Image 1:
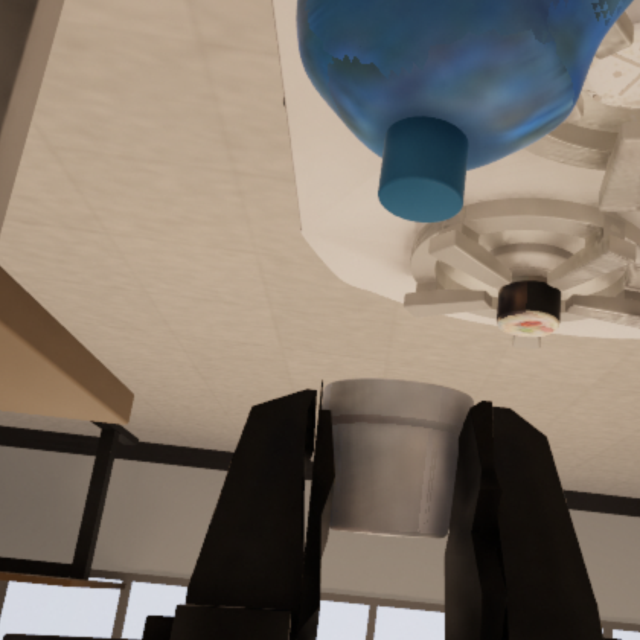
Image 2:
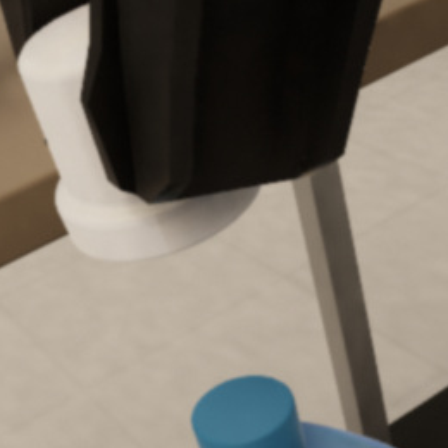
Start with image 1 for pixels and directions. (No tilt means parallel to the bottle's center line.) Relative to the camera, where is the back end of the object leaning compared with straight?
Away from the camera

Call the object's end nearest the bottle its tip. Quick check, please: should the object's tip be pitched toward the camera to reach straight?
No

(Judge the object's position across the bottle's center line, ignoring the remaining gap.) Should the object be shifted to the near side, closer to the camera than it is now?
Yes

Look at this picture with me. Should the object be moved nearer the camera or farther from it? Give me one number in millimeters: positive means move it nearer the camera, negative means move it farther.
+1.9 mm

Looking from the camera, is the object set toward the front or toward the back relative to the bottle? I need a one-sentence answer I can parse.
It is set toward the back.
